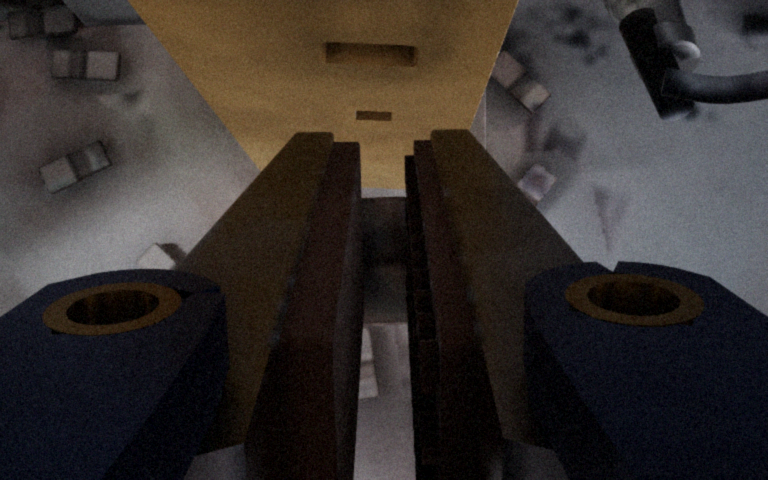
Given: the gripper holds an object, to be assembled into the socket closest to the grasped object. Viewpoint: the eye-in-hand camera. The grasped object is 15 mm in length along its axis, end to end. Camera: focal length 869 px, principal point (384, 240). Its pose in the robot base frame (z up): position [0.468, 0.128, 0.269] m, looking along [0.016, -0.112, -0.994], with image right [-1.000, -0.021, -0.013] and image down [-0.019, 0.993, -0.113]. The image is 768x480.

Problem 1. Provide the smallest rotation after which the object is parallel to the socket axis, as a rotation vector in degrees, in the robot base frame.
[-1, 0, -5]
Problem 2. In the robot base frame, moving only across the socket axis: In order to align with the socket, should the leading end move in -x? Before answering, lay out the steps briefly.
Move right ≈ -2.3 mm, along [-1.00, 0.02, -0.04]
Move away from the camera ≈ -2.9 mm, along [0.04, 0.00, -1.00]
x: -2.3 × -1.0 + -2.9 × 0.04 = 2.2 mm
Final answer: No
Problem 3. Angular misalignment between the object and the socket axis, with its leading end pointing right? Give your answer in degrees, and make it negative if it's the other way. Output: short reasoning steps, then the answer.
Leading end at (381, 198)
10 mm back along its center line: (384, 280)
If it were straight, that would be at (377, 280)
The difference has a component of 7.0 px right
At about 8.3 px/mm, that's 7.0 / 8.3 = 0.8 mm
Its rear end leans asin(0.8 / 10) = 5° that way, so its leading end points left
Final answer: -5
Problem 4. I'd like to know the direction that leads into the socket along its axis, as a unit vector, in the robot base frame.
[-0.02, -1.00, 0.00]
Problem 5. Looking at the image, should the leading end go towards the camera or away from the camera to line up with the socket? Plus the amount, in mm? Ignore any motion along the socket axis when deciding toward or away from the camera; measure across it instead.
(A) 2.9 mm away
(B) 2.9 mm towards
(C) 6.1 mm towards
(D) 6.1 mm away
B
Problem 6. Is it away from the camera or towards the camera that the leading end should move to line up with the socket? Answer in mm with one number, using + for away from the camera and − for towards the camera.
-2.9
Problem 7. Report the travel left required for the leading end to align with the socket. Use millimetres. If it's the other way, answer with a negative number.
2.3
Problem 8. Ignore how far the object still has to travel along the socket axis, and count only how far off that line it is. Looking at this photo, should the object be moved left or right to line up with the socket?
It should be moved left.
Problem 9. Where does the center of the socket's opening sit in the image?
(368, 54)
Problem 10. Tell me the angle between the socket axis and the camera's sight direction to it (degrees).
72°
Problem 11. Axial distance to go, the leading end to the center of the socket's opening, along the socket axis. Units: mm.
17.0 mm
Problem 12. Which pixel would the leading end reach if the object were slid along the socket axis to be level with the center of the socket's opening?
(387, 63)
